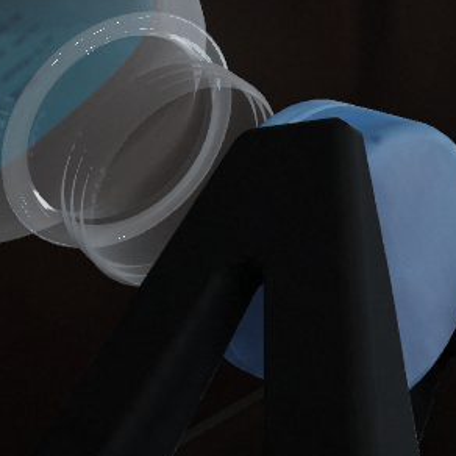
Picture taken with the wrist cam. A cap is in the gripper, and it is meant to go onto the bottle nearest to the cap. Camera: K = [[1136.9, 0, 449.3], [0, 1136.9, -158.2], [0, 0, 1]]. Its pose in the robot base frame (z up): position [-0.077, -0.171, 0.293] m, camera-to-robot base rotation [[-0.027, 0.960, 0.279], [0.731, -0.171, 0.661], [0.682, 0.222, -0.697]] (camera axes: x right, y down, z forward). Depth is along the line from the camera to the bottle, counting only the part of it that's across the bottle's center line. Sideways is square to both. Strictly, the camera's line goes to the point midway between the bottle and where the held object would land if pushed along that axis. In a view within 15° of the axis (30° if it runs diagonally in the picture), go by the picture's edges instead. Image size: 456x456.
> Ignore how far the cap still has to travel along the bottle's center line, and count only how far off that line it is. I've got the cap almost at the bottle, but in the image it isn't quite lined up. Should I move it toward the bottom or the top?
bottom
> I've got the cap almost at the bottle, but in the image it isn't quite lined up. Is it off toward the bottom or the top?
top
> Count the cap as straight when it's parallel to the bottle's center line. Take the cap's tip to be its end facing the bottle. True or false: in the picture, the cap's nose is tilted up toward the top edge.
False
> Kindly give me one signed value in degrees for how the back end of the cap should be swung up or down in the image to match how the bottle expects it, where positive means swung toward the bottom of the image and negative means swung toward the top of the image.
+13°
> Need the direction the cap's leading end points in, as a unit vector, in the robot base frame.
[0.16, -0.16, -0.97]
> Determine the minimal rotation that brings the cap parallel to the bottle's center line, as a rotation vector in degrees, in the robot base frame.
[9, 9, 0]
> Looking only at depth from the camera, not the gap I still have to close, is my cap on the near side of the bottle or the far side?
It's on the far side.
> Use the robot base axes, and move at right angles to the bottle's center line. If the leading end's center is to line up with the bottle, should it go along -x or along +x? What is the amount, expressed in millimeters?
2.0 mm -x
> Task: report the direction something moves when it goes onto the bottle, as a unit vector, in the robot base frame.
[0.00, 0.00, -1.00]
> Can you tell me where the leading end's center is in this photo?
(297, 232)
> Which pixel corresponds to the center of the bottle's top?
(190, 184)
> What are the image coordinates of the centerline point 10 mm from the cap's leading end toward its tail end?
(361, 254)
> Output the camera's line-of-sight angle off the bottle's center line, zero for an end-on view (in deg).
43
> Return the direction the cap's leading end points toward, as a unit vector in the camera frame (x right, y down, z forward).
[-0.78, -0.03, 0.62]
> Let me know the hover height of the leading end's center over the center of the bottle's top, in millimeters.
13.8
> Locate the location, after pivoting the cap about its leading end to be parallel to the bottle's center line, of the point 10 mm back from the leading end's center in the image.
(351, 274)
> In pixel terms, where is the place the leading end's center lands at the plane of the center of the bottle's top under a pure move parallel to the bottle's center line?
(232, 180)
